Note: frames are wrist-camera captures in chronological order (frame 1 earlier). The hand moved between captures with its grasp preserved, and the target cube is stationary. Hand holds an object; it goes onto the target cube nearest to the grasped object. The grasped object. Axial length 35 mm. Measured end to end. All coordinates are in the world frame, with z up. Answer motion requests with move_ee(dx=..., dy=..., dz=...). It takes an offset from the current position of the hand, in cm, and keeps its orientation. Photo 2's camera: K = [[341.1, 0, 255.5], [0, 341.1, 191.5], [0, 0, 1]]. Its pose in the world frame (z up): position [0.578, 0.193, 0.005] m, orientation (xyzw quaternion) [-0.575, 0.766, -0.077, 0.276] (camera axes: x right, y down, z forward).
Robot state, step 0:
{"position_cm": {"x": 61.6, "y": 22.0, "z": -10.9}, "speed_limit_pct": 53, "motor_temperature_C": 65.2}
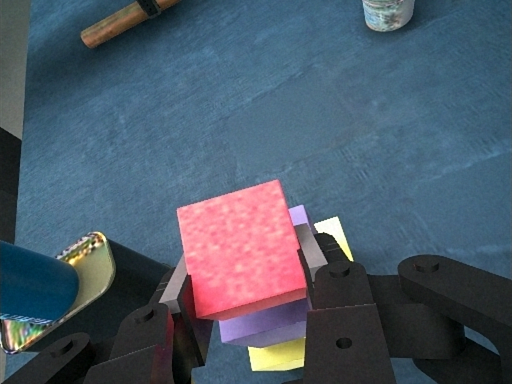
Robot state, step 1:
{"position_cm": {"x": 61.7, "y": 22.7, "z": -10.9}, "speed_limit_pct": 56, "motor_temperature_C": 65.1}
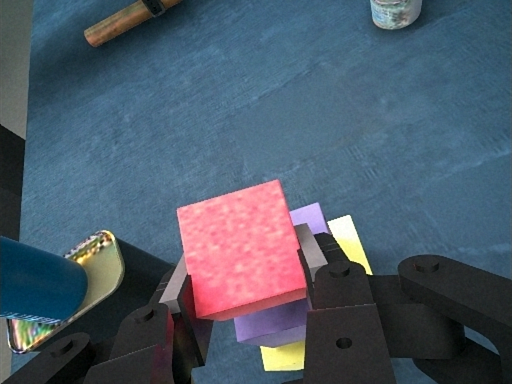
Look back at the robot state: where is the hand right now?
{"x": 61.7, "y": 22.7, "z": -10.9}

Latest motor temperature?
65.1 C

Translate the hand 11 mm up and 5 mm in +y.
move_ee(dx=0.0, dy=0.5, dz=1.1)

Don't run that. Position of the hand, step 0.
{"x": 61.6, "y": 22.0, "z": -10.9}
